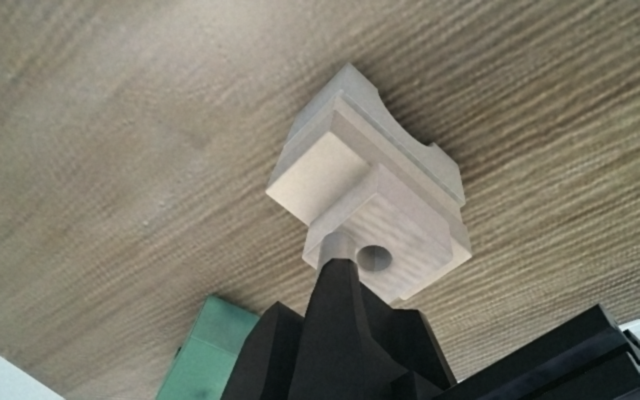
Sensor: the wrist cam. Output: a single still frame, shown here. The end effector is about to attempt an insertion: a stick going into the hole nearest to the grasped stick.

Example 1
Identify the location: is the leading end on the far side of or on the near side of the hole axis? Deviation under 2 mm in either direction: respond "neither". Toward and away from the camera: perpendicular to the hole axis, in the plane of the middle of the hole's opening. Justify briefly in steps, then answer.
Leading end at (338, 245), hole at (374, 260)
Gap along the axis ≈ 2.0 mm
Pushed straight in, it lands at (338, 240)
Its miss has a component of 15.6 px to the near side
Scale that way ≈ 2.9 px/mm
Offset = 15.6 / 2.9 = 5.4 mm
So: near side
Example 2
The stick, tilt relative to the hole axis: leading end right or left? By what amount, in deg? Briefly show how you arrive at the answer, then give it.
Leading end at (338, 245)
10 mm back along its center line: (335, 269)
If it were straight, that would be at (334, 270)
The difference has a component of 1.4 px right
At about 4.07 px/mm, that's 1.4 / 4.07 = 0.3 mm
Its tail end leans asin(0.3 / 10) = 2° that way, so its leading end points left
So: left, 2 deg
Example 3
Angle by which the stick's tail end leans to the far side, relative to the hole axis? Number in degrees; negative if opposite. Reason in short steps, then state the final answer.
Leading end at (338, 245)
10 mm back along its center line: (335, 269)
If it were straight, that would be at (334, 270)
The difference has a component of 1.6 px to the near side
At about 3.07 px/mm, that's 1.6 / 3.07 = 0.5 mm
Its tail end leans asin(0.5 / 10) = 3° that way, so its leading end points to the far side
So: -3
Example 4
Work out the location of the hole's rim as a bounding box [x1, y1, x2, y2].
[356, 246, 391, 273]
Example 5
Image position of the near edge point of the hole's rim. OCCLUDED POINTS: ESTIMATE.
(375, 246)
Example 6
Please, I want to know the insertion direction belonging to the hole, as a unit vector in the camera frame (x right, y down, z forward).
[0.13, -0.55, 0.83]
